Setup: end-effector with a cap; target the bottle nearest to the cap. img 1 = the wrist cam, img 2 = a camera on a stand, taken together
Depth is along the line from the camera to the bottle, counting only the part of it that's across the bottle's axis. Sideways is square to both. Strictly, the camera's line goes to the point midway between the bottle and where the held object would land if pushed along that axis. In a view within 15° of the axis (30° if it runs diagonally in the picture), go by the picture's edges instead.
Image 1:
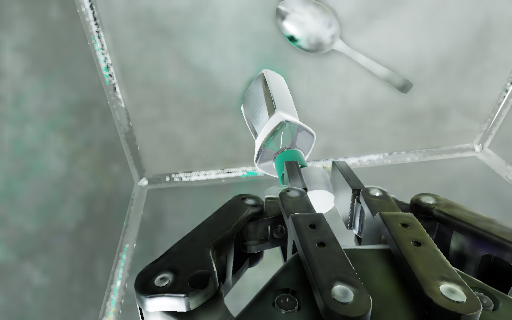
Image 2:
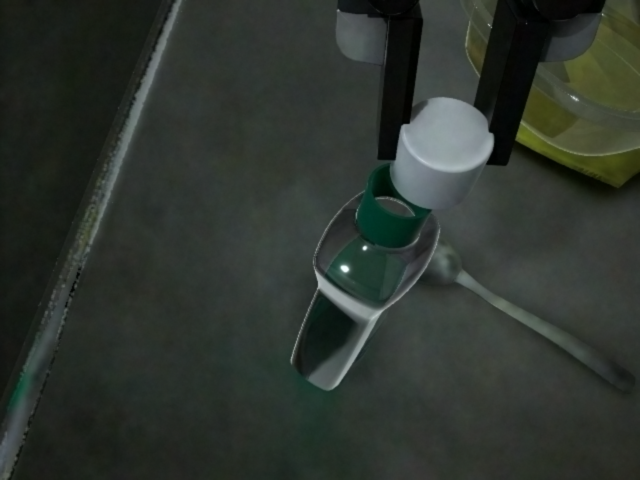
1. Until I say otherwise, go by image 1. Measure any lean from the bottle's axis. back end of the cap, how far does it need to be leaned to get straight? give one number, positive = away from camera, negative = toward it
-3.1°
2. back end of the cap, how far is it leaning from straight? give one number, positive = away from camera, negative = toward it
+3.1°
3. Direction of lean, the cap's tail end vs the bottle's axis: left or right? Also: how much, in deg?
Left, 7.2°
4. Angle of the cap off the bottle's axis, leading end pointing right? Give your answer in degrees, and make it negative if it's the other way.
7.2
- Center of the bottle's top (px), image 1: [295, 177]
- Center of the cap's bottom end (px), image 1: [308, 180]
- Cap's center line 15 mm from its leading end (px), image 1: [313, 199]
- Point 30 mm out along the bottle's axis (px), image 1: [309, 213]
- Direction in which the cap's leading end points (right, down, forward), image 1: [-0.06, -0.68, 0.73]
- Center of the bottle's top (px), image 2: [402, 189]
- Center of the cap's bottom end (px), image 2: [431, 173]
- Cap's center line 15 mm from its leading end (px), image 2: [445, 139]
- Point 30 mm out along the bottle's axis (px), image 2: [437, 112]
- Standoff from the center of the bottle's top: 6.3 mm
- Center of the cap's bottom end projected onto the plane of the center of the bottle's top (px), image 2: [424, 187]
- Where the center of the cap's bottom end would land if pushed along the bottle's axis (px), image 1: [305, 173]
